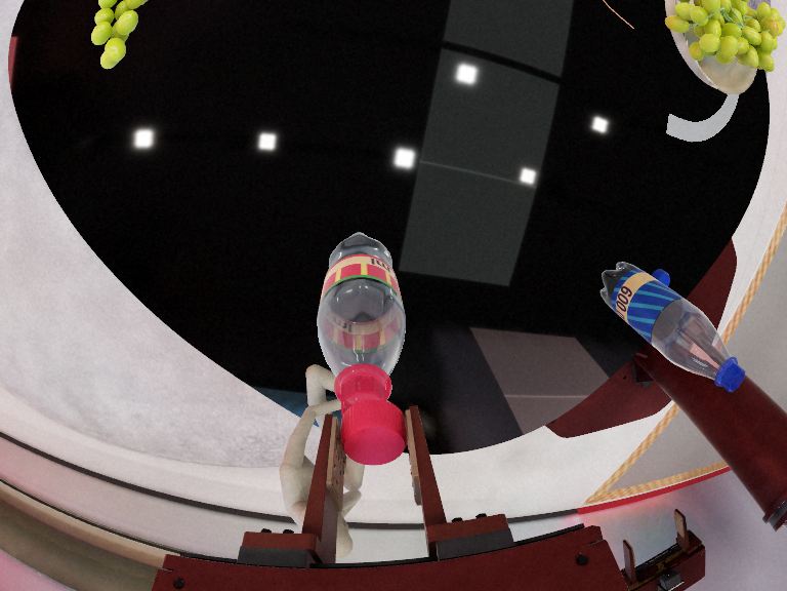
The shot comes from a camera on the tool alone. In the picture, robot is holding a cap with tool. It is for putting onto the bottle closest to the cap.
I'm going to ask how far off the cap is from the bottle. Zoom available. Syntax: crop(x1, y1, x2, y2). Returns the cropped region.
crop(320, 360, 430, 470)
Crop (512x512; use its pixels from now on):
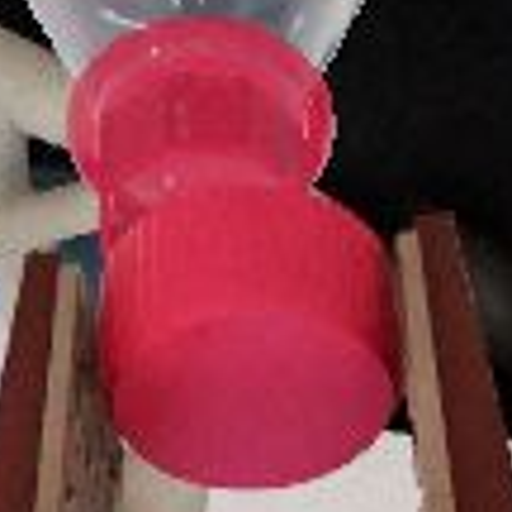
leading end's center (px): (247, 290)
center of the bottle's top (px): (203, 224)
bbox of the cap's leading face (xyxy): [101, 183, 393, 384]
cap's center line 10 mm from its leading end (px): (251, 362)
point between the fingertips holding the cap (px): (252, 323)
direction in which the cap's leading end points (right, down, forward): [-0.08, -0.45, 0.89]
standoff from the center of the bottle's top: 0.0140 m
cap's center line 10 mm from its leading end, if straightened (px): (251, 360)
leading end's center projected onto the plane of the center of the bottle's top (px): (241, 200)

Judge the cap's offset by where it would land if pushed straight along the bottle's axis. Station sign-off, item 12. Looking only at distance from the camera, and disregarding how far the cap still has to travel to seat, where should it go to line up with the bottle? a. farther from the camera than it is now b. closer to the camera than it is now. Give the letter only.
a

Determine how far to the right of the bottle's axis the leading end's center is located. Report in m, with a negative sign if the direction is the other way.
0.0044

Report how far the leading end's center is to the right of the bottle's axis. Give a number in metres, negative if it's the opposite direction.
0.0044
